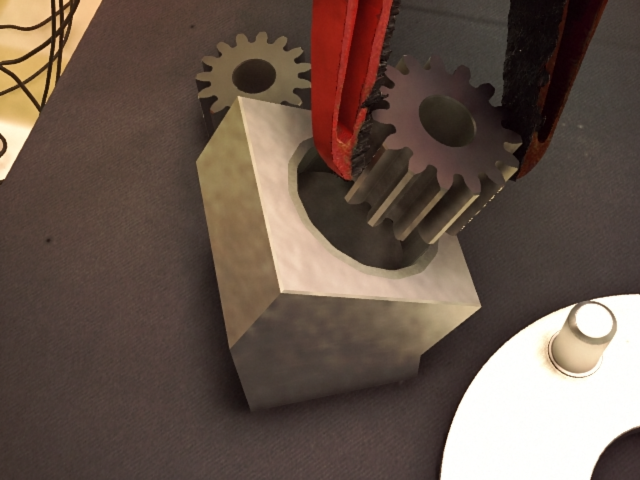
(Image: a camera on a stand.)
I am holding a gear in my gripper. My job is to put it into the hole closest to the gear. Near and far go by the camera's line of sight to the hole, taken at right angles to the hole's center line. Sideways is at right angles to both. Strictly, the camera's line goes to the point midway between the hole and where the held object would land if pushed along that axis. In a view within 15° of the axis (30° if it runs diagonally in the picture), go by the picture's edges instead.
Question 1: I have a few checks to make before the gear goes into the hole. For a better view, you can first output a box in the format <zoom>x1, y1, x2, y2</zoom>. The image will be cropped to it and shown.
<zoom>260, 30, 590, 360</zoom>
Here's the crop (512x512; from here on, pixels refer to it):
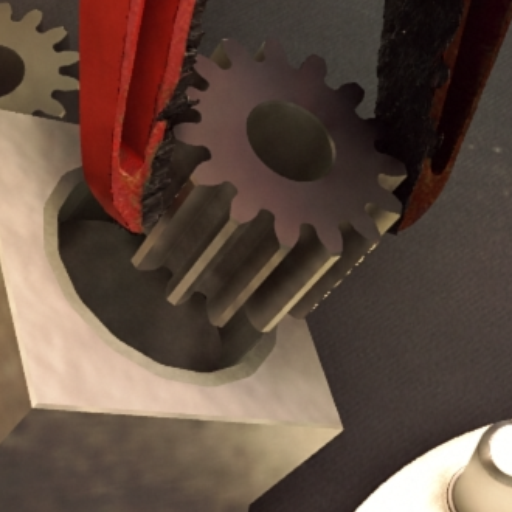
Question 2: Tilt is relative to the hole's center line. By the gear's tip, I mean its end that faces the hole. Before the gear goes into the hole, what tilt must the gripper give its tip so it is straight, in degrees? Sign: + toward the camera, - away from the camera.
+10°
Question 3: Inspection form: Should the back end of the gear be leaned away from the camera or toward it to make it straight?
The back end should be leaned 10° away from the camera.
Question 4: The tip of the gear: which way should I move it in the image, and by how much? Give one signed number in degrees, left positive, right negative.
3°
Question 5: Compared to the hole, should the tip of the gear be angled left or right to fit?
Left.
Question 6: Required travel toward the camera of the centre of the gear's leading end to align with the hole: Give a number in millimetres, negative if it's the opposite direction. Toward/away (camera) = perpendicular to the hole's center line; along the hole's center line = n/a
1.8
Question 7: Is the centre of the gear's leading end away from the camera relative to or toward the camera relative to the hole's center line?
Away
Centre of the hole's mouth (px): (164, 268)
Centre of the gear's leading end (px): (224, 225)
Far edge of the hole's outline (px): (215, 213)
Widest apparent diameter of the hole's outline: 242 px
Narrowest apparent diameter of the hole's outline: 157 px
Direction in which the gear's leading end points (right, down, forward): [-0.34, 0.47, 0.81]
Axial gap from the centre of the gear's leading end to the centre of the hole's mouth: 14.8 mm
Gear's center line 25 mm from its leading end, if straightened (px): (309, 134)
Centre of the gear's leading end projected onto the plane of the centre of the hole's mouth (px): (180, 273)
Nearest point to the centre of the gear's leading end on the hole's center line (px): (208, 219)
